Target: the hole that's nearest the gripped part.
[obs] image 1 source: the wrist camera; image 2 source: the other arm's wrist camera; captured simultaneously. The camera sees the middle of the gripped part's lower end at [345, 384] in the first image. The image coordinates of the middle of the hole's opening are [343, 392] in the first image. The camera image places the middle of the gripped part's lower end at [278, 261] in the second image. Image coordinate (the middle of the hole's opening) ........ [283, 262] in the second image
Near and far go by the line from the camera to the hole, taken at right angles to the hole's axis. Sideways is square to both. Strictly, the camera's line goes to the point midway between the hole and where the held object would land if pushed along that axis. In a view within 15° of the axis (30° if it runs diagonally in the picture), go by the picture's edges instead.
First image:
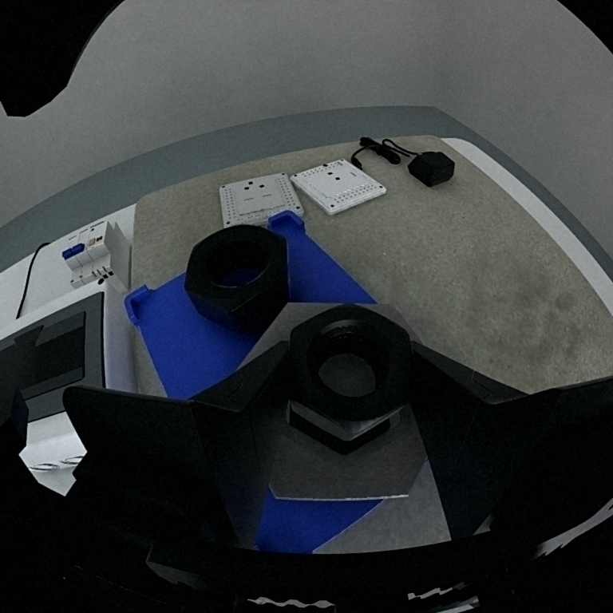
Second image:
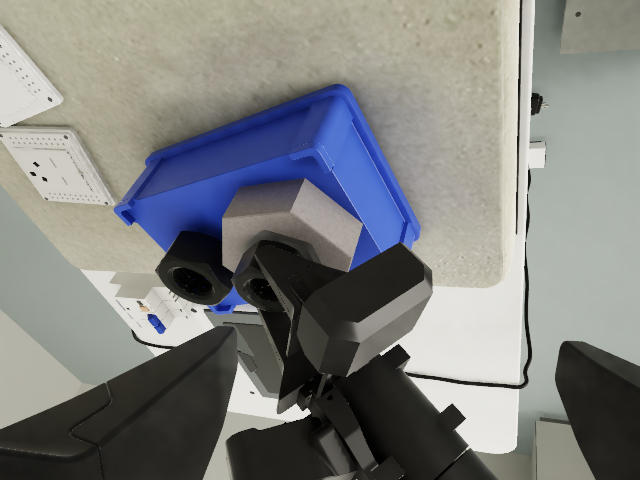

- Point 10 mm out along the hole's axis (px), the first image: [346, 384]
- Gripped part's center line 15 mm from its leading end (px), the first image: [349, 371]
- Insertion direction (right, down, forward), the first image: [0.02, 0.54, 0.84]
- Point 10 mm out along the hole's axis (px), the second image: [278, 274]
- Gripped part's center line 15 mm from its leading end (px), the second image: [271, 278]
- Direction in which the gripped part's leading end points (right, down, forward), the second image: [0.24, -0.72, 0.65]
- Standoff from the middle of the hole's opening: 0.8 mm
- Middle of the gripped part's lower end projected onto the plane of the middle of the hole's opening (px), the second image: [278, 260]
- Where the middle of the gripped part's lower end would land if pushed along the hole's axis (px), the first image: [345, 384]
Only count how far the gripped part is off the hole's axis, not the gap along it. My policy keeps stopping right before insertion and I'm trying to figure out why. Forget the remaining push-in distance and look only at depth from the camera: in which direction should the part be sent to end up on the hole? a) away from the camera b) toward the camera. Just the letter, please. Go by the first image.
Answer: b
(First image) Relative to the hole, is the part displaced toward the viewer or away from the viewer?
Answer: Away from the viewer
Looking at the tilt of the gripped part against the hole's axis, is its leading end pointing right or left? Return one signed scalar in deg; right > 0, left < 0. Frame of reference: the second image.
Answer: -1.1
